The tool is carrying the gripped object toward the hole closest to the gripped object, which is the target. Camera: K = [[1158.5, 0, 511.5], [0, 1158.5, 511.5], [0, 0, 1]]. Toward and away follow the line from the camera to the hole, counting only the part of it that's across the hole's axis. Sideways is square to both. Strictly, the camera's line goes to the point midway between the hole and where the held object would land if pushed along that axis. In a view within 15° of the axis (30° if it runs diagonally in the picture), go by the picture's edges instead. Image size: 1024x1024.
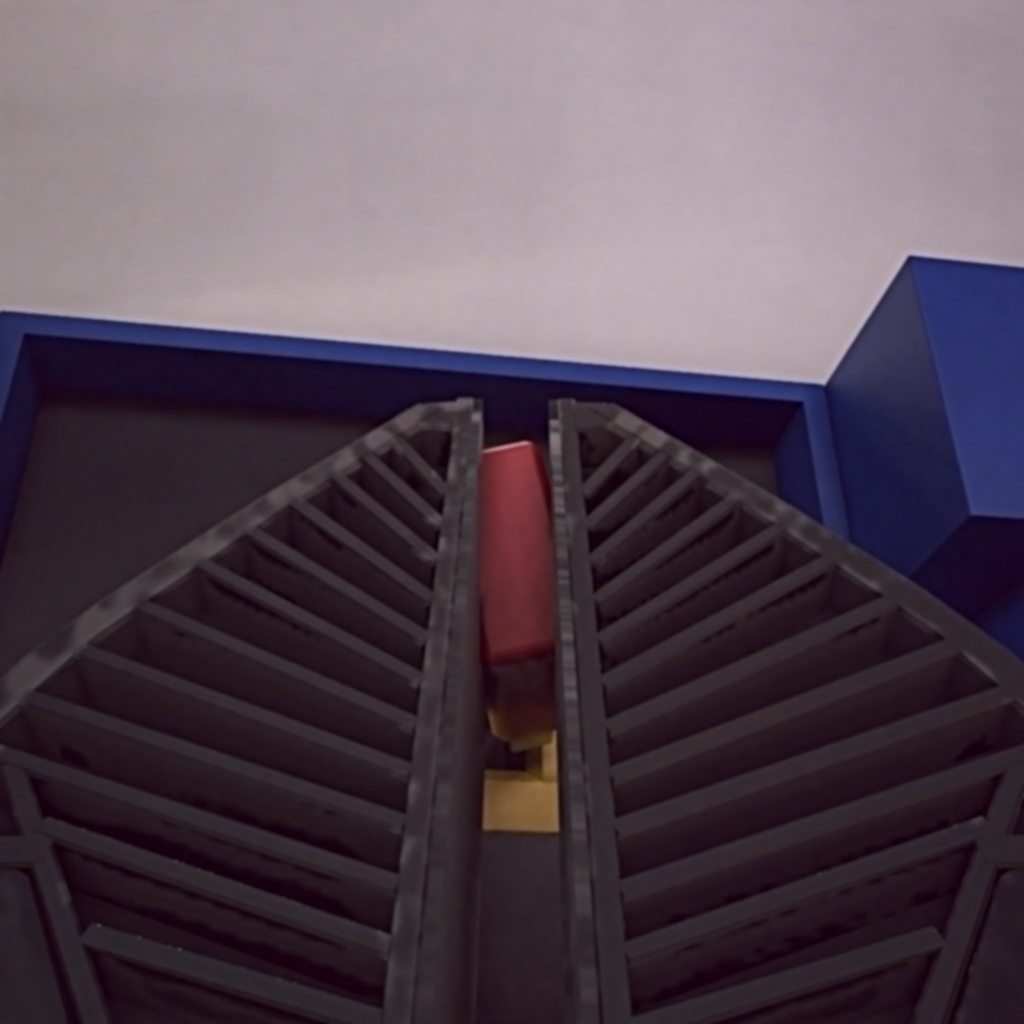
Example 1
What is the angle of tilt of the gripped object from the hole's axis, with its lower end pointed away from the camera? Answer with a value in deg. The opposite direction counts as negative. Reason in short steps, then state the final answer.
Lower end at [519, 693]
30 mm back along its center line: [514, 601]
If it were straight, that would be at [579, 556]
The difference has a component of 61.8 px nearer to the camera
At about 11.11 px/mm, that's 61.8 / 11.11 = 5.6 mm
Its tail end leans asin(5.6 / 30) = 11° that way, so its lower end points further from the camera
Answer: +11
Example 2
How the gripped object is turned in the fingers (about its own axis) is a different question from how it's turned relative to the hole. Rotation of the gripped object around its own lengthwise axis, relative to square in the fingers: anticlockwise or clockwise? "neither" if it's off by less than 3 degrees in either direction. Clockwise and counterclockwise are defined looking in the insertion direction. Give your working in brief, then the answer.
Across its lower end, its midline runs from [498, 698] to [540, 689]
Square in the fingers, that would run from [498, 694] to [541, 693]
So it's rolled about 12° anticlockwise
Answer: Anticlockwise
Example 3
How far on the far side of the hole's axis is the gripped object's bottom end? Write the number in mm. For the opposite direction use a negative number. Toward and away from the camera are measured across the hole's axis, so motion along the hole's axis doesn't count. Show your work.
Lower end at [519, 693], hole at [499, 705]
Gap along the axis ≈ 2.7 mm
Pushed straight in, it lands at [515, 703]
Its miss has a component of 8.8 px further from the camera
Scale that way ≈ 9.02 px/mm
Offset = 8.8 / 9.02 = 1.0 mm
Answer: +1.0
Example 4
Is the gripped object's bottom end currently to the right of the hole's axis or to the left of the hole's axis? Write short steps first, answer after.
Lower end at [519, 693], hole at [499, 705]
Gap along the axis ≈ 2.7 mm
Pushed straight in, it lands at [515, 703]
Its miss has a component of 13.8 px to the right
Scale that way ≈ 9.67 px/mm
Offset = 13.8 / 9.67 = 1.4 mm
Answer: Right
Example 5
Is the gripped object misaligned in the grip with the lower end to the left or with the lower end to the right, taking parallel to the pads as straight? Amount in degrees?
0 degrees
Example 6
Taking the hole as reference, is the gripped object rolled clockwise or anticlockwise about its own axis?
Anticlockwise
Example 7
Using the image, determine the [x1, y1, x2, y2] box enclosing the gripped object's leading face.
[487, 636, 553, 753]
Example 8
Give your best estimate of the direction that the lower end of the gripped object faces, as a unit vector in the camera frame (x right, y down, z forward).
[0.02, 0.39, 0.92]
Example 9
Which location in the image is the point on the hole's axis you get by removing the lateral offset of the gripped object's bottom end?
[503, 696]
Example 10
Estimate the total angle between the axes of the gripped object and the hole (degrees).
12
